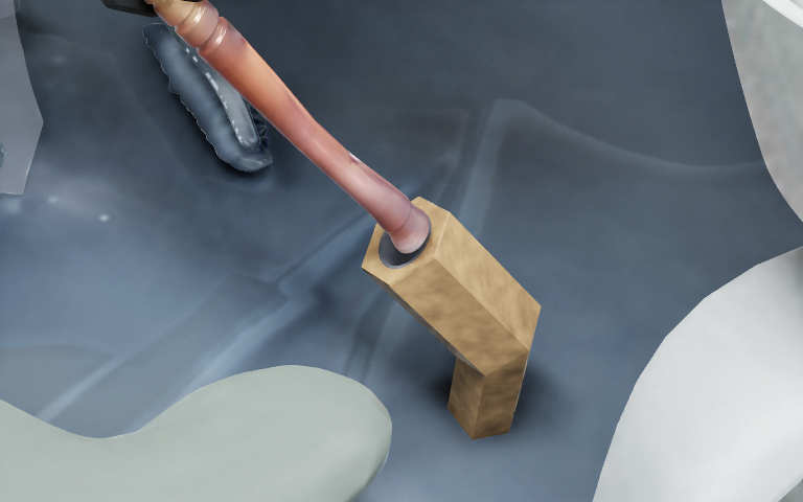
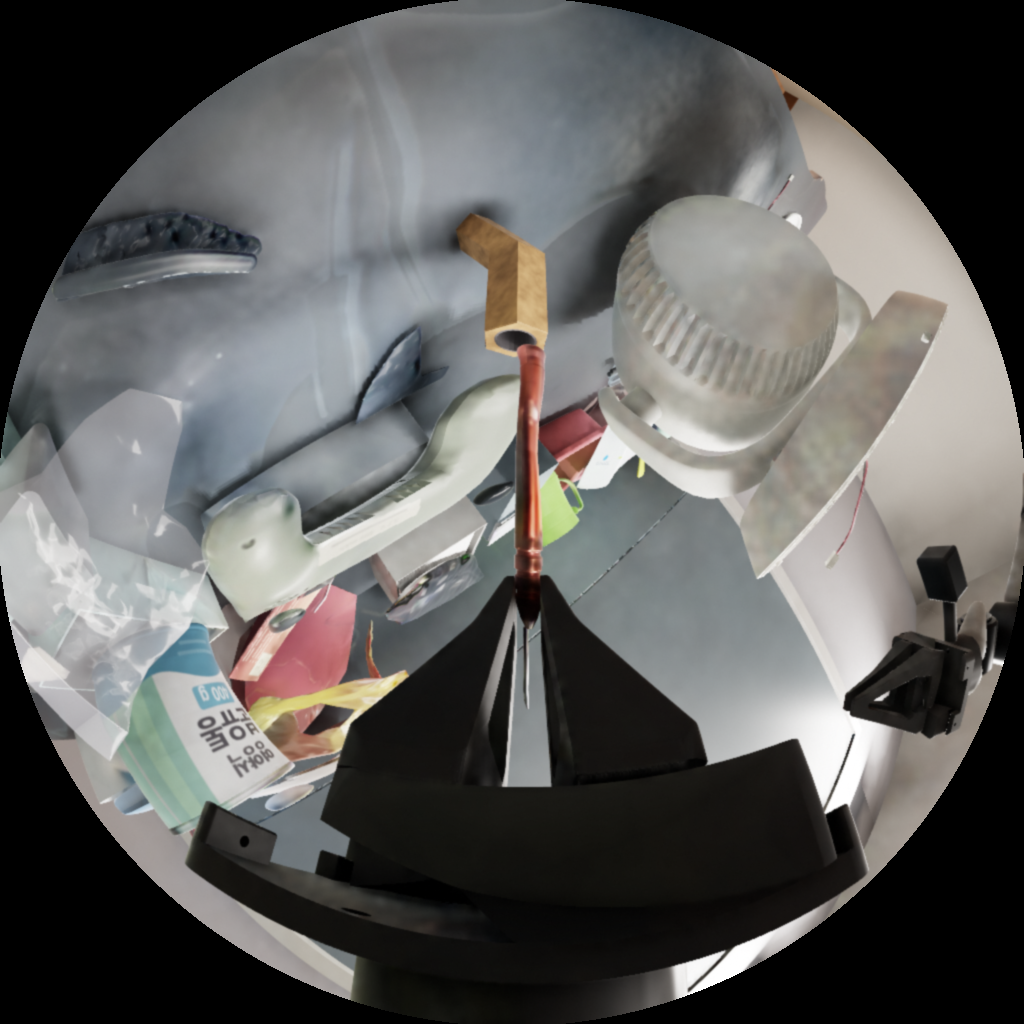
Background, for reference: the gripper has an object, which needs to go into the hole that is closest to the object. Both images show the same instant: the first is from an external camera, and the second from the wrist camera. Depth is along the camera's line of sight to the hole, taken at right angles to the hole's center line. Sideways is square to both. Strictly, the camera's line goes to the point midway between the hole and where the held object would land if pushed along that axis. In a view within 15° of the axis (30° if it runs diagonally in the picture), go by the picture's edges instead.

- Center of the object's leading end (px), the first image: [415, 235]
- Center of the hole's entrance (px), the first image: [404, 239]
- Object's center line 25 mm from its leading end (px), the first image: [347, 169]
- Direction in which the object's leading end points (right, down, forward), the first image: [0.58, 0.55, 0.60]
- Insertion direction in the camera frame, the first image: [0.57, 0.55, 0.60]
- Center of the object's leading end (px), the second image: [530, 350]
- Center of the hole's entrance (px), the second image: [515, 341]
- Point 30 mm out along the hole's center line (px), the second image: [514, 419]
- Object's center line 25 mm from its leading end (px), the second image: [530, 414]
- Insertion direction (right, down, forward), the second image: [0.02, -1.00, 0.06]
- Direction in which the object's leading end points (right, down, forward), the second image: [0.02, -1.00, 0.06]
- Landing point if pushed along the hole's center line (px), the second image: [530, 343]
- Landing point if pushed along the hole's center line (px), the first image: [421, 242]
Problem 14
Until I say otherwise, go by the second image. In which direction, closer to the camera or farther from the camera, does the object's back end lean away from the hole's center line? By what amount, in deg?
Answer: 0°
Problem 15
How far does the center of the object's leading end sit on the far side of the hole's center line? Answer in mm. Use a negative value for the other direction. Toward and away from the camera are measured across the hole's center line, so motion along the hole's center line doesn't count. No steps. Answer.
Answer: 2
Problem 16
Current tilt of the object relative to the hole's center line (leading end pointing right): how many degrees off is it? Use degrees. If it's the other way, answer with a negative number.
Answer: 0
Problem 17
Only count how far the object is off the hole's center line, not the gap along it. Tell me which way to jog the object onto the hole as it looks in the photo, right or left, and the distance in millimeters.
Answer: Left, 6 millimeters
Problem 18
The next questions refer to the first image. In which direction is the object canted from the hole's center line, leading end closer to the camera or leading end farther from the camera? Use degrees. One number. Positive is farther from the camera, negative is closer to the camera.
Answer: 0
